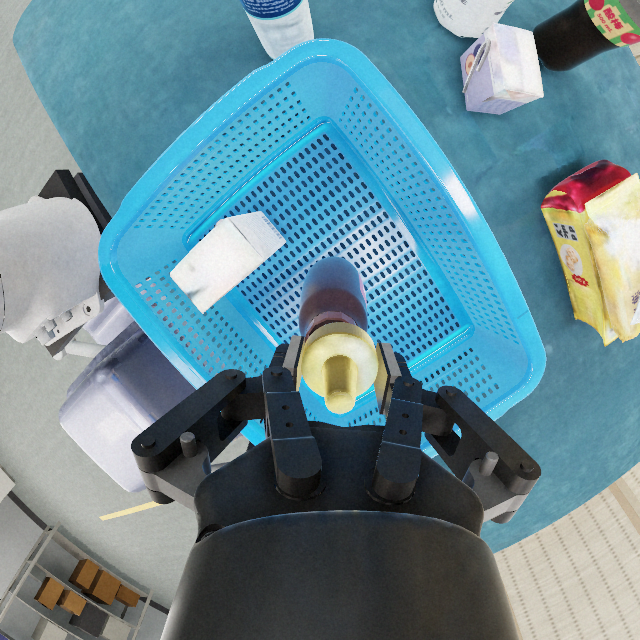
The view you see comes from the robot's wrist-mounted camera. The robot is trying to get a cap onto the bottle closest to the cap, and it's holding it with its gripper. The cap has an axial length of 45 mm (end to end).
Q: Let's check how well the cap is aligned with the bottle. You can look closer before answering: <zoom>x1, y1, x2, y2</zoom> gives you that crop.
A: <zoom>230, 280, 390, 440</zoom>
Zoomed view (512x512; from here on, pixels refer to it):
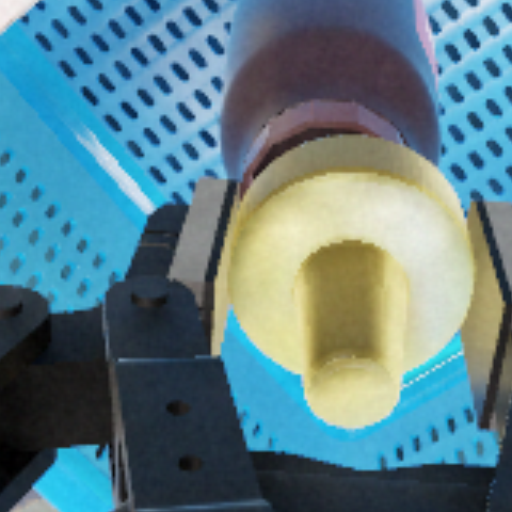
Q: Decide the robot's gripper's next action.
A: Move the cap 4.0 mm to the left and 1.6 mm away from the viewer. Then push it straight on.
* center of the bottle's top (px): (328, 203)
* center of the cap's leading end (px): (350, 242)
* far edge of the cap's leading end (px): (348, 340)
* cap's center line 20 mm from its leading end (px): (351, 301)
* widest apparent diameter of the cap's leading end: 232 px
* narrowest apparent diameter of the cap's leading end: 205 px
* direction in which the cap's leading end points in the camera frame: [0.05, -0.36, 0.93]
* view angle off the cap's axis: 28°
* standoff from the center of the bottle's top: 19.0 mm
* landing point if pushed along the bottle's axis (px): (349, 196)
